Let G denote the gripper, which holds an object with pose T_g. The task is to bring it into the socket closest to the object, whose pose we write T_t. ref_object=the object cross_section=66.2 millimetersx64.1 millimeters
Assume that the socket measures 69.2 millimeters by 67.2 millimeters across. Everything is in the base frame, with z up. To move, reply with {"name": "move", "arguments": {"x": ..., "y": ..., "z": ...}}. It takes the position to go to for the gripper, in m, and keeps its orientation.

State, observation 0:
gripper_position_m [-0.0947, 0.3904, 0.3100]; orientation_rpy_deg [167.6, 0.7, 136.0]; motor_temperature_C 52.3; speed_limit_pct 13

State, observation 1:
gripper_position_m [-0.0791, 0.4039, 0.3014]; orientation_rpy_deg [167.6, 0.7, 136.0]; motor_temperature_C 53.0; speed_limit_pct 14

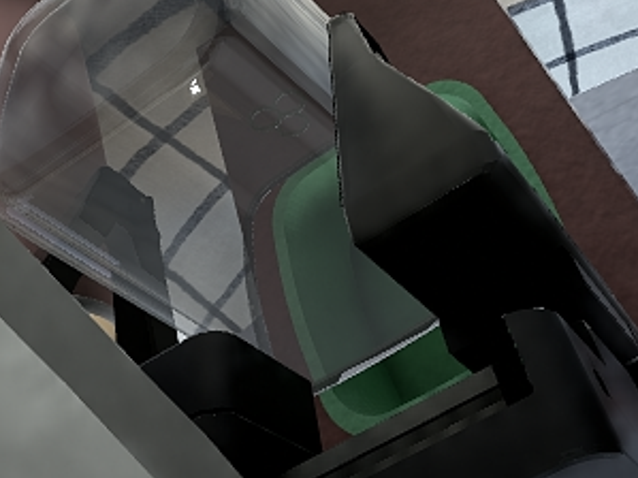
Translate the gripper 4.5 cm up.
{"name": "move", "arguments": {"x": -0.0791, "y": 0.4039, "z": 0.3464}}
